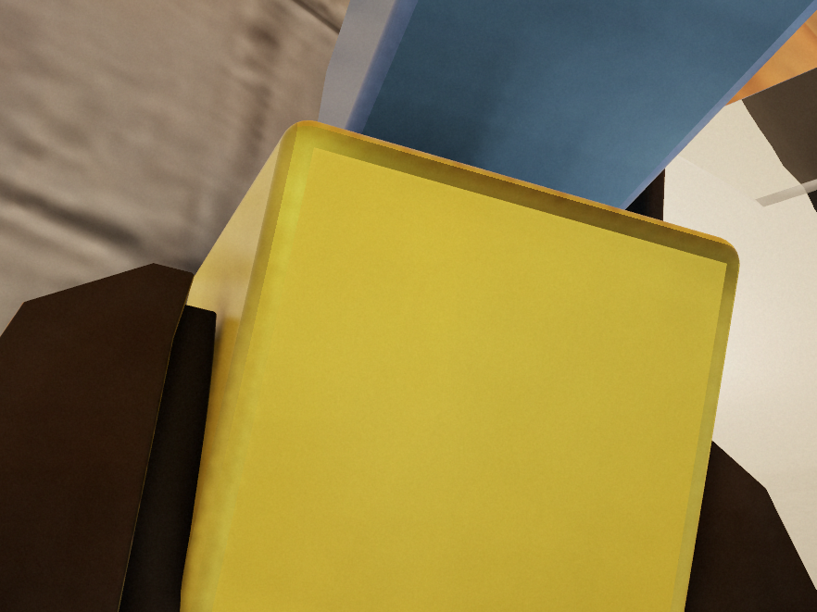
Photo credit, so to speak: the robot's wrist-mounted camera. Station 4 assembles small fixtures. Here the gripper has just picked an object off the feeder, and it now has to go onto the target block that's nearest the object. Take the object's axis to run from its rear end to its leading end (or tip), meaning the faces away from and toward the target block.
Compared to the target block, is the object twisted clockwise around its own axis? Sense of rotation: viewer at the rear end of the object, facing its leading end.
yes
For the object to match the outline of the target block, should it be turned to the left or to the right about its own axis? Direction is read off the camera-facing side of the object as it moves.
left
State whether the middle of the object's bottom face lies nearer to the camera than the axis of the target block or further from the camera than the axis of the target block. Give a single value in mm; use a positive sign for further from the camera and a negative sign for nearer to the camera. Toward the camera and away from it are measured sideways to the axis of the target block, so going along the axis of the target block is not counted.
-1.5
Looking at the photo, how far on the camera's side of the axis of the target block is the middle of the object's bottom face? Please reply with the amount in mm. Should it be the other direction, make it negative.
1.5
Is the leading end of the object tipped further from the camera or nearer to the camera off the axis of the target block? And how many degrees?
nearer, 17 deg
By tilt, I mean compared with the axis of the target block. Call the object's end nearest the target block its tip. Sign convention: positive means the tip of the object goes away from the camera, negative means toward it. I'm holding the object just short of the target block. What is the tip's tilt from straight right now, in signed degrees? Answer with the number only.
-17
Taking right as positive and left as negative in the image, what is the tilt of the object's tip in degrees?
5°
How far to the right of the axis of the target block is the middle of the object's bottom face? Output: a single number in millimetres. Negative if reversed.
-9.0
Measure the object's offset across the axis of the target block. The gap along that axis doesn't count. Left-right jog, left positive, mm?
-9.0 mm
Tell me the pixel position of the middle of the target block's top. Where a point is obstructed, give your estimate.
(502, 158)
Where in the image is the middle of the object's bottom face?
(387, 258)
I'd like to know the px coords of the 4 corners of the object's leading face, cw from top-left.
(292, 104), (755, 238), (430, 328), (194, 269)
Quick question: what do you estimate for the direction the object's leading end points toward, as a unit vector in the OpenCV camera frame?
[0.21, -0.97, 0.11]
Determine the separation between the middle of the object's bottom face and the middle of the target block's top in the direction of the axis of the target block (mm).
12.2 mm
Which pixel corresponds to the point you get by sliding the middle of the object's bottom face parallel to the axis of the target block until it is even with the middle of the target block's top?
(403, 139)
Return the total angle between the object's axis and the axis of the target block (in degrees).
18 deg
